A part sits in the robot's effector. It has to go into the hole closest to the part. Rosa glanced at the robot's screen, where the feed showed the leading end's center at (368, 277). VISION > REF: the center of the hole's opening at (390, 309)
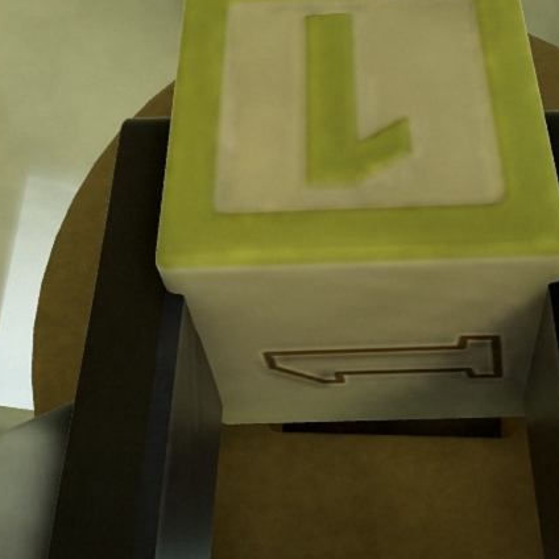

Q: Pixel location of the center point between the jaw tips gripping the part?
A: (366, 172)

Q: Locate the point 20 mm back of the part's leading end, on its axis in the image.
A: (364, 161)

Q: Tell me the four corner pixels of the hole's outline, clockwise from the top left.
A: (280, 196), (500, 198), (517, 438), (268, 432)

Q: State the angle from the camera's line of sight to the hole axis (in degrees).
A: 17

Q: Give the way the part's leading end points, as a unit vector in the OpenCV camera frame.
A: [0.07, 0.67, 0.74]

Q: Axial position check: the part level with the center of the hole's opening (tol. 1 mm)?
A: no

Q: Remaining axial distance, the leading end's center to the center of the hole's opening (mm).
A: 34.9 mm

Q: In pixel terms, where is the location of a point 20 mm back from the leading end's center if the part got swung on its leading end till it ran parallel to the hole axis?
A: (364, 201)

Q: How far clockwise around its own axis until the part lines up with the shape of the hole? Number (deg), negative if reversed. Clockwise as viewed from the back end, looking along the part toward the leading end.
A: 3

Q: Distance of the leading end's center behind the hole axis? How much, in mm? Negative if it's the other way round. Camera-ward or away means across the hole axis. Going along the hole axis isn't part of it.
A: -7.2

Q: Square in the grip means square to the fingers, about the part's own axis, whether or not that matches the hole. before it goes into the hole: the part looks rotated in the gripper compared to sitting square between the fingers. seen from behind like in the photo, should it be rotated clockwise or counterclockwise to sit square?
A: clockwise

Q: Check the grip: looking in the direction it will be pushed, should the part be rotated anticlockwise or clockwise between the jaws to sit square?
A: It should be rotated clockwise between the jaws.

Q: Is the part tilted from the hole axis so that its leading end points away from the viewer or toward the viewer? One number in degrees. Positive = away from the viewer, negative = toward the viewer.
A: -11

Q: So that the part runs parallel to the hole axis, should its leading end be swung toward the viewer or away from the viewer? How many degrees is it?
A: 11° away
